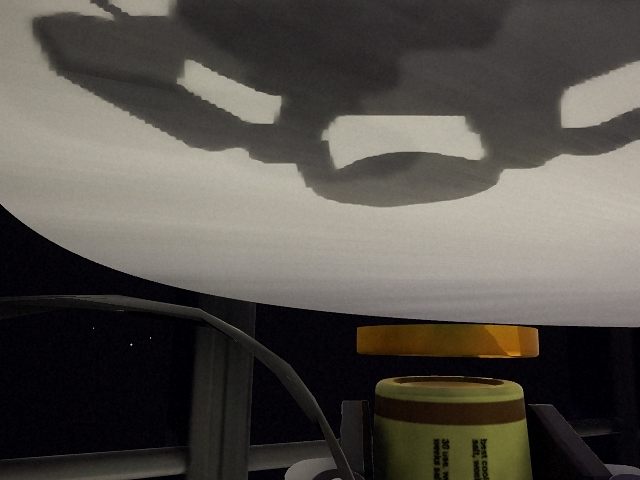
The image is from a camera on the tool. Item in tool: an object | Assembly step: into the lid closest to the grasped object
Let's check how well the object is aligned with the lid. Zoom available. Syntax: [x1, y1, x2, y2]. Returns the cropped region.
[330, 190, 620, 480]
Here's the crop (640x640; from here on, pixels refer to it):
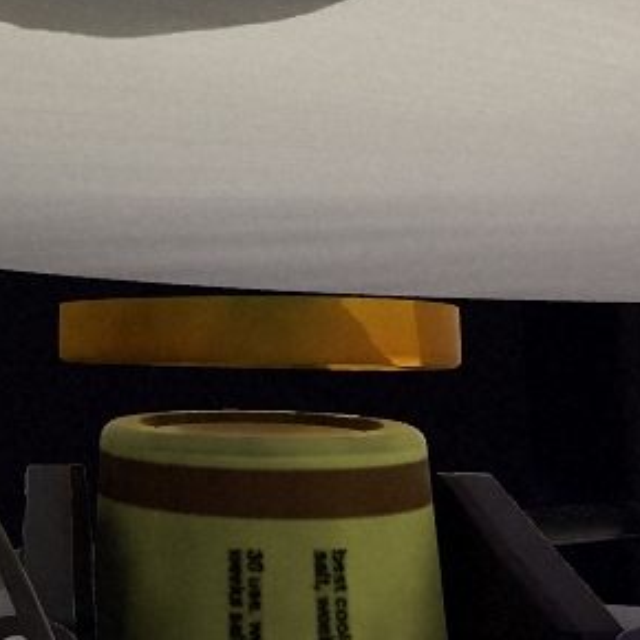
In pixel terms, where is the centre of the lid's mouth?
[254, 364]
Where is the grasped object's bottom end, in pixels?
[258, 421]
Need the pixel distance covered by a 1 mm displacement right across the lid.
7.9
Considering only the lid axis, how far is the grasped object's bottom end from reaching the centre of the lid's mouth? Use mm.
7 mm
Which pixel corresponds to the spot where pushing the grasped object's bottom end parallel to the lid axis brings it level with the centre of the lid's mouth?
[257, 362]
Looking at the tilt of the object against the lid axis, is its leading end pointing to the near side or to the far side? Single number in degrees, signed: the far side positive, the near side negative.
-4
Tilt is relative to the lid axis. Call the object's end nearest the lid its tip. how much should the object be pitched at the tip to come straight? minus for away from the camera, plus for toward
-4°
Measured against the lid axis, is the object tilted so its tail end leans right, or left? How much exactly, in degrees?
1° right
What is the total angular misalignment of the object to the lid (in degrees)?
4
